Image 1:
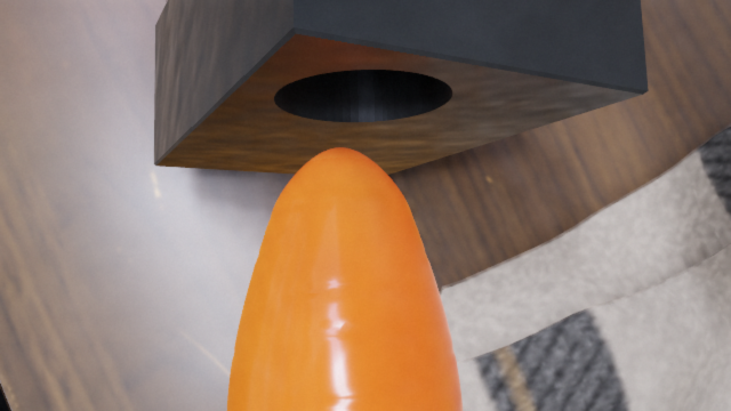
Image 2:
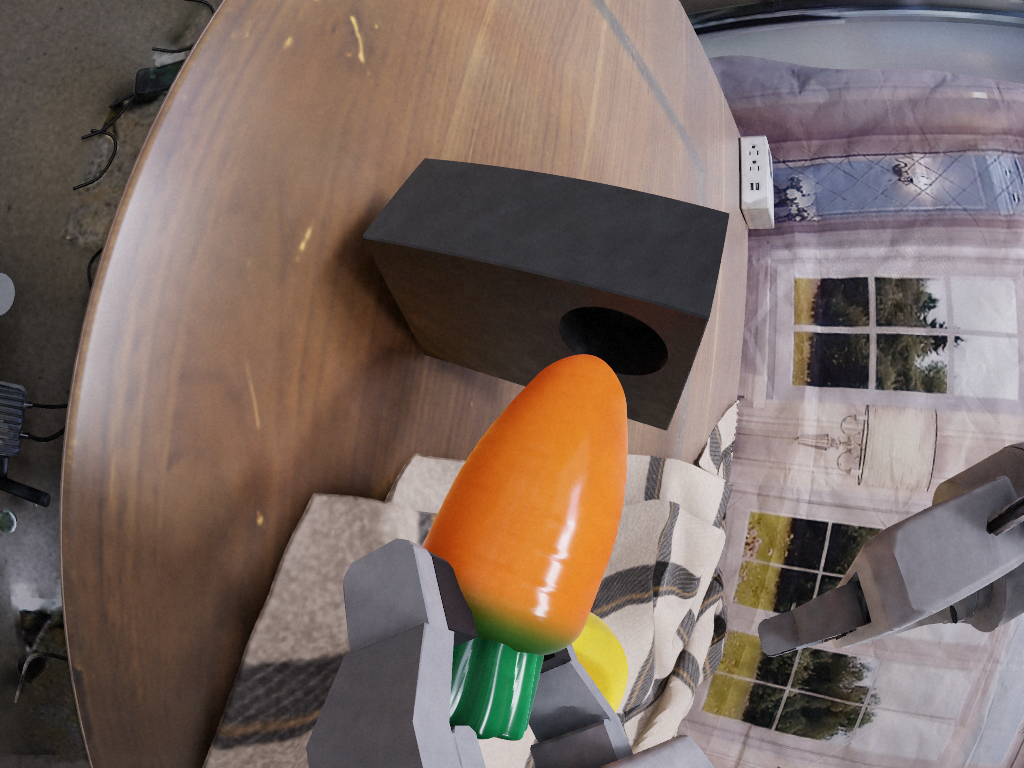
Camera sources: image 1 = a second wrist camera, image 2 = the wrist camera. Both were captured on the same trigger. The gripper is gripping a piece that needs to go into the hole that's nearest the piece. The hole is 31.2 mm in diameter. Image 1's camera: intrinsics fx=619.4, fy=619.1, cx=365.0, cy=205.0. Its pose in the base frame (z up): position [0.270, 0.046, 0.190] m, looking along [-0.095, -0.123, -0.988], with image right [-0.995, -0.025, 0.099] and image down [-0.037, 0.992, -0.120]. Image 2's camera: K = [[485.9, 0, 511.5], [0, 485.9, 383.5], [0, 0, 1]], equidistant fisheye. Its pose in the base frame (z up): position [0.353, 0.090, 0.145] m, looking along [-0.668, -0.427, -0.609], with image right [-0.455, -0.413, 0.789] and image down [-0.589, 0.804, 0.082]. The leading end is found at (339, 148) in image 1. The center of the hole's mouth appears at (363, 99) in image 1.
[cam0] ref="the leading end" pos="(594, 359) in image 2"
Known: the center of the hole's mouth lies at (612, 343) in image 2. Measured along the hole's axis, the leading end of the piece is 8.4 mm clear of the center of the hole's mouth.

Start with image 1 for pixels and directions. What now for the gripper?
Shift the piece 0.43 cm right. Then guide it straight in.
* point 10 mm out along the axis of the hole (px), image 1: (364, 156)
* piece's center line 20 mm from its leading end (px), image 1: (342, 264)
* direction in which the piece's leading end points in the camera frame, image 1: [-0.02, -0.99, 0.13]
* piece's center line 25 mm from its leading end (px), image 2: (561, 445)
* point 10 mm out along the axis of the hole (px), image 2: (601, 374)
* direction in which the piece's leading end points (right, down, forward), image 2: [0.38, -0.83, 0.40]
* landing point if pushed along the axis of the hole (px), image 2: (604, 333)
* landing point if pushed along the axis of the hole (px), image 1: (338, 101)
